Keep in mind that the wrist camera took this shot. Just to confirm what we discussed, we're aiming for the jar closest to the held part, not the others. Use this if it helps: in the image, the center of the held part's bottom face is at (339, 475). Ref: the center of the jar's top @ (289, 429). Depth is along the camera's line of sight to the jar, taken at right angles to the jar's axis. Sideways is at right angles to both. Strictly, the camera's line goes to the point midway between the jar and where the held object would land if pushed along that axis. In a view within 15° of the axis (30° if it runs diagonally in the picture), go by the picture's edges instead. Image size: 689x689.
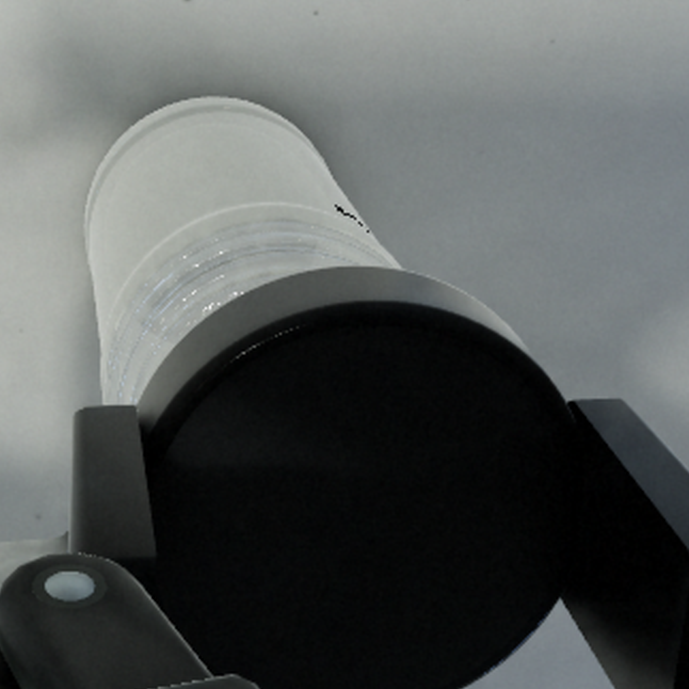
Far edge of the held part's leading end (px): (407, 648)
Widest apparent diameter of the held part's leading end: 443 px
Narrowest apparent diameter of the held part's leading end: 391 px
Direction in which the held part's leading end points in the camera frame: [-0.05, -0.42, 0.91]
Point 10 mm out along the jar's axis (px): (301, 461)
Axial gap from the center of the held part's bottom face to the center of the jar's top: 28.5 mm
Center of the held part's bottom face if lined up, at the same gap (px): (327, 528)
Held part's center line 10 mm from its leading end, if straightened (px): (356, 515)
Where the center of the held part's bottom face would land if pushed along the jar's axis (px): (299, 382)
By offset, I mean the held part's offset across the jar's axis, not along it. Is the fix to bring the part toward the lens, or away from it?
Away from the lens, 5.8 mm.
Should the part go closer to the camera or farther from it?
Farther
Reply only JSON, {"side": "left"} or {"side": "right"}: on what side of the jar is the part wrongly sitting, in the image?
{"side": "right"}
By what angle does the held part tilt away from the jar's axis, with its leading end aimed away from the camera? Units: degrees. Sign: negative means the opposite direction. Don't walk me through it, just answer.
1
